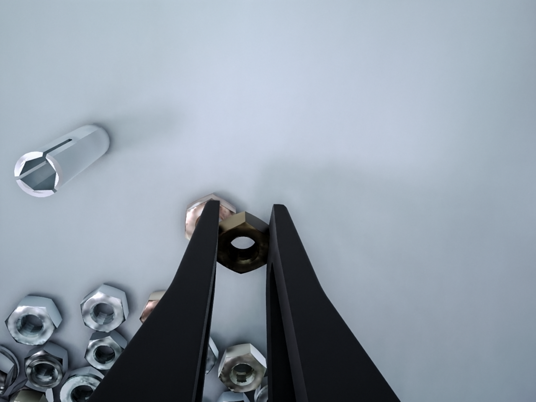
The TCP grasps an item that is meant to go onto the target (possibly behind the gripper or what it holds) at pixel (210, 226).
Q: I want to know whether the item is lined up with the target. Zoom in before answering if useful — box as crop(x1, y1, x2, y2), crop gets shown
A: crop(130, 110, 310, 290)
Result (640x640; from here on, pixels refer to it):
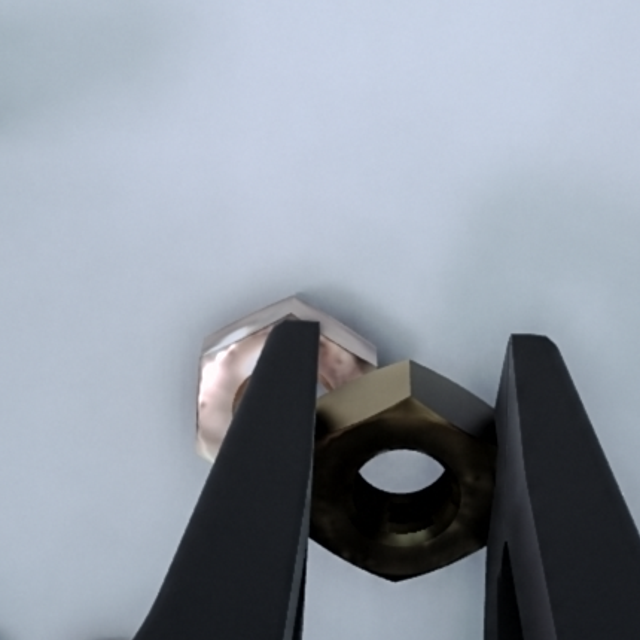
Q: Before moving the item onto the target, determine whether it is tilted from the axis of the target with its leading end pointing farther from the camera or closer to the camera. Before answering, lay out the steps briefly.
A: If it were straight, the item would be seen about 20° from end-on
It's seen about 32° from end-on
Its back end leans 32 - 20 = 12° farther from the camera, so its leading end points closer to the camera
Answer: closer
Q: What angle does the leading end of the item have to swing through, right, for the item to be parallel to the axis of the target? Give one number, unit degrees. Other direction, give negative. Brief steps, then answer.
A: Leading end at [401, 447]
10 mm back along its center line: [402, 518]
If it were straight, that would be at [405, 494]
The difference has a component of 2.7 px left
At about 13.41 px/mm, that's 2.7 / 13.41 = 0.2 mm
Its back end leans asin(0.2 / 10) = 1° that way, so its leading end points right
Answer: -1
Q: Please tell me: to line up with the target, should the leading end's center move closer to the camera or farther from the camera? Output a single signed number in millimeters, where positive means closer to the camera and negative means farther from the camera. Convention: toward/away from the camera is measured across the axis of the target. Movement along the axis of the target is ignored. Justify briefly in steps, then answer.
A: Leading end at [401, 447], target at [286, 413]
Gap along the axis ≈ 18.2 mm
Pushed straight on, it lands at [394, 377]
Its miss has a component of 35.4 px closer to the camera
Scale that way ≈ 10.59 px/mm
Offset = 35.4 / 10.59 = 3.3 mm
Answer: -3.3
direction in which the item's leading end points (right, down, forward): [-0.05, -0.46, 0.88]
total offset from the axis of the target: 10.3 mm
